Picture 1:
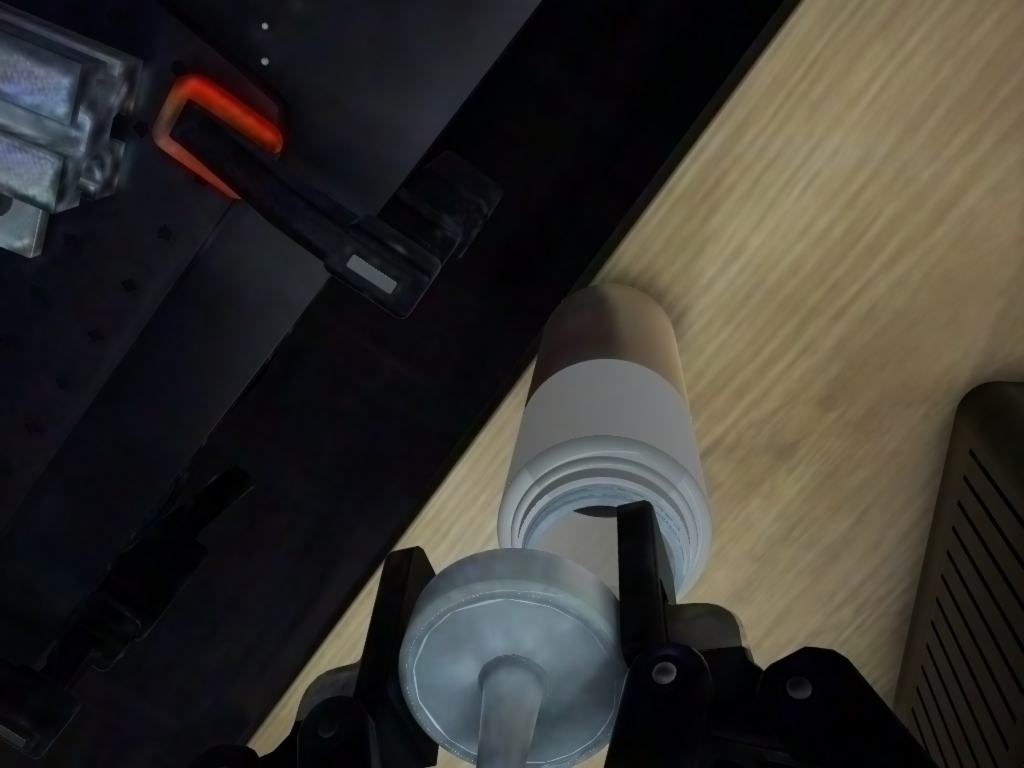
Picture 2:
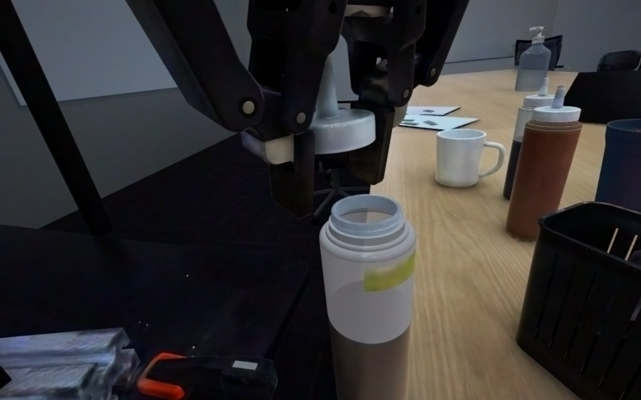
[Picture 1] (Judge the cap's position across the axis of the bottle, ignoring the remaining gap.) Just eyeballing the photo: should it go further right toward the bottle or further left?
It should go further right.
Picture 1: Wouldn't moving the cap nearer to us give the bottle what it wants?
No
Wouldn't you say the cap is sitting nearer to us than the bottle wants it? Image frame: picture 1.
Yes
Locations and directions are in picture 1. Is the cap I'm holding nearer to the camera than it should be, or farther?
It's nearer than it should be.
